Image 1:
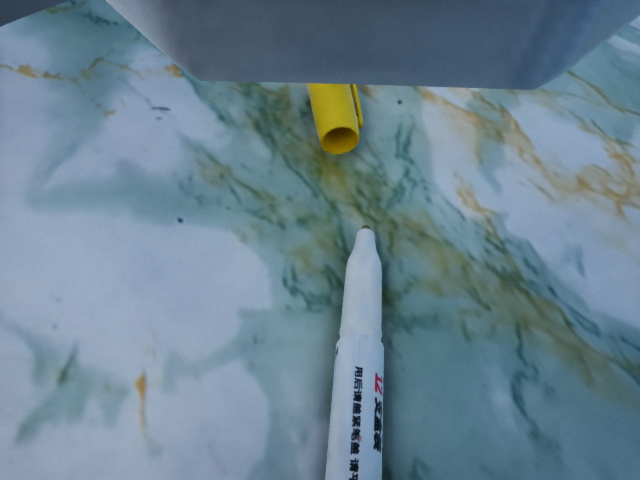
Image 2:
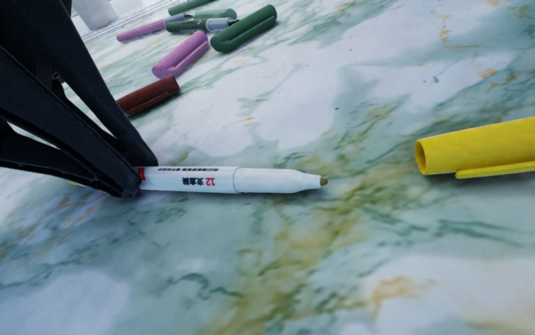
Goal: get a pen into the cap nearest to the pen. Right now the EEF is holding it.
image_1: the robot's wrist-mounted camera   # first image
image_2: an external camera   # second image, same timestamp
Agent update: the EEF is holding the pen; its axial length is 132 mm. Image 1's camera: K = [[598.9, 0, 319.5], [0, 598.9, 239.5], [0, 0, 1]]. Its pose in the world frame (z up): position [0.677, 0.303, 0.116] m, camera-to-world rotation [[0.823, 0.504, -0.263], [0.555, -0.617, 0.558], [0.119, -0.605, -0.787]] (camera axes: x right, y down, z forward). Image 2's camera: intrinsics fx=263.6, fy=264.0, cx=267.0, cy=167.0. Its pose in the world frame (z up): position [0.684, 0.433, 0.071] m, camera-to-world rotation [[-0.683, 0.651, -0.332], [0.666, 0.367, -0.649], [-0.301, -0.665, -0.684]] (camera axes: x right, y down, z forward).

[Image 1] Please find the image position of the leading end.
(366, 225)
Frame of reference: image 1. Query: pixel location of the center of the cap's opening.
(340, 140)
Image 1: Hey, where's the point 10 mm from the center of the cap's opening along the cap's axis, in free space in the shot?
(345, 168)
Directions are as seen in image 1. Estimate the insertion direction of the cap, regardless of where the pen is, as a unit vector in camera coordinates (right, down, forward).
[-0.13, -0.80, 0.58]
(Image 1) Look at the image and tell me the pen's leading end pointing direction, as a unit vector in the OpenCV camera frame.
[0.09, -0.79, 0.61]
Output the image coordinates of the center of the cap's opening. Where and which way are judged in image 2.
(420, 157)
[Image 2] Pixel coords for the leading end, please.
(328, 181)
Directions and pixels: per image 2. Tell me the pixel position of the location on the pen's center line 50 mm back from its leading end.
(201, 179)
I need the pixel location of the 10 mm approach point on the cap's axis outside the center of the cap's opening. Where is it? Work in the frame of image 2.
(384, 163)
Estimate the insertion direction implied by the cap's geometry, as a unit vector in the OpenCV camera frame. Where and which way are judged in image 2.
[0.95, -0.16, -0.27]
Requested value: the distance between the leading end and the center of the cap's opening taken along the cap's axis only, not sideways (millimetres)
27.4 mm
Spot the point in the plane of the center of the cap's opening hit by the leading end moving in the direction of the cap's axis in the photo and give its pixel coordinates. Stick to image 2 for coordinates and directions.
(422, 167)
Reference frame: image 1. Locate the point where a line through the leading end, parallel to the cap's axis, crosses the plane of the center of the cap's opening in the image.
(348, 145)
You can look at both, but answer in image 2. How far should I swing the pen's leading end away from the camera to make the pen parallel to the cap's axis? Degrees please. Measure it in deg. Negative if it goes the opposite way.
+8
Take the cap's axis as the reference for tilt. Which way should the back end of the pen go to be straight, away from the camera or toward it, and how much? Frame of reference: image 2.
Toward the camera, 8 degrees.
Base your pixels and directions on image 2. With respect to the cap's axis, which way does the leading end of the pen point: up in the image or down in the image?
Down
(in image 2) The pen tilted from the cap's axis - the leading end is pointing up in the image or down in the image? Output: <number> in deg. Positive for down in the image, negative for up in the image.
+10
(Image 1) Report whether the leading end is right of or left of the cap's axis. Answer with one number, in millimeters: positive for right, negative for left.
+1.8
